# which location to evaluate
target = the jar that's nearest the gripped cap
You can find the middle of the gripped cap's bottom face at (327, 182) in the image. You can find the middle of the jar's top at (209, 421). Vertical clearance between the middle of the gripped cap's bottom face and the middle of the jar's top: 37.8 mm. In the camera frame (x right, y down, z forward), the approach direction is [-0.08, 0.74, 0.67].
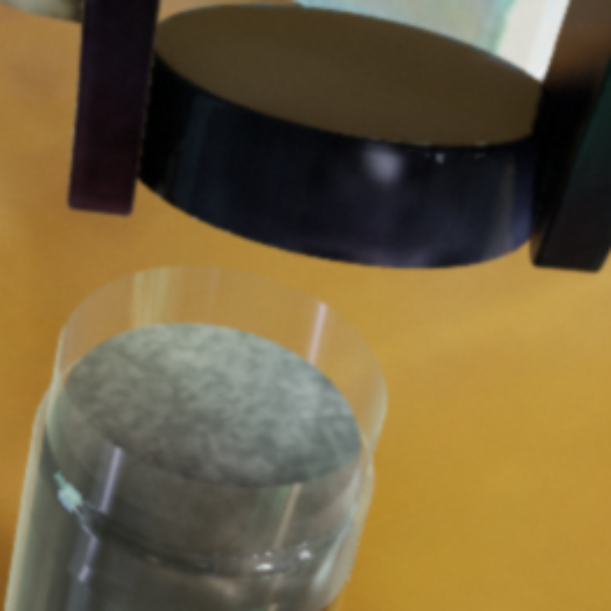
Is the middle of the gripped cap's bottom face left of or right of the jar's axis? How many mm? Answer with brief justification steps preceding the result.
Bottom at (327, 182), jar at (209, 421)
Gap along the axis ≈ 37.8 mm
Pushed straight on, it lands at (262, 434)
Its miss has a component of 54.0 px right
Scale that way ≈ 8.37 px/mm
Offset = 54.0 / 8.37 = 6.5 mm
Answer: Right, 6.5 mm
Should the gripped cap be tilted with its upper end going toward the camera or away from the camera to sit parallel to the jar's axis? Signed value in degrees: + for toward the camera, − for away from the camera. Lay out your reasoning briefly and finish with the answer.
If it were straight, the gripped cap would be seen about 55° from end-on
It's seen about 70° from end-on
Its upper end leans 70 - 55 = 15° away from the camera, so its bottom points toward the camera
Answer: 15
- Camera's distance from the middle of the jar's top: 25.7 cm
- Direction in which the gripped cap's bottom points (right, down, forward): [-0.12, 0.88, 0.46]
